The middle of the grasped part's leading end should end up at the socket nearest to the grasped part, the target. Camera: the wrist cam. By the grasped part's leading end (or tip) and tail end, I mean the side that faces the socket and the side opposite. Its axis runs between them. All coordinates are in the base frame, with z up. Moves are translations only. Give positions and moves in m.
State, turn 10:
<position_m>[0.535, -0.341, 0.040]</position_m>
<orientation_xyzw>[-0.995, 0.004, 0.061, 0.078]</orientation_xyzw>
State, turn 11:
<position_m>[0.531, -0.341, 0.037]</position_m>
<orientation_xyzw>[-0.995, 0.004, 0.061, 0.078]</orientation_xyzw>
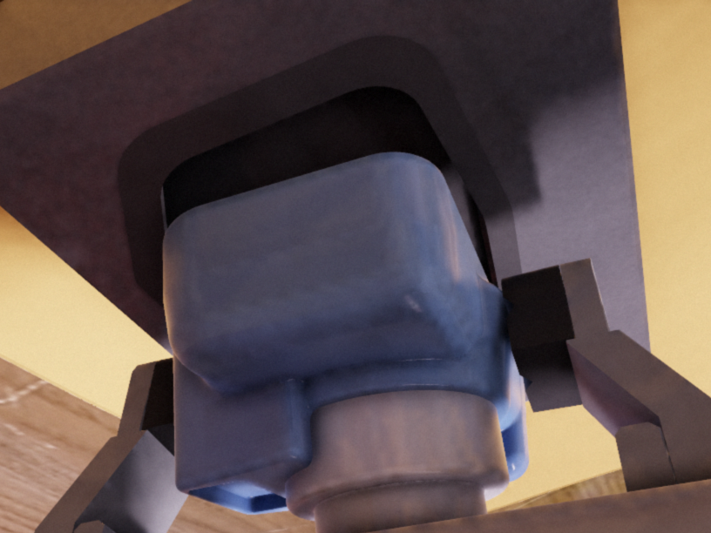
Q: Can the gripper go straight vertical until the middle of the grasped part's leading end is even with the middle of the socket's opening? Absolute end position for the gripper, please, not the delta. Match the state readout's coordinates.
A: [0.531, -0.341, 0.030]
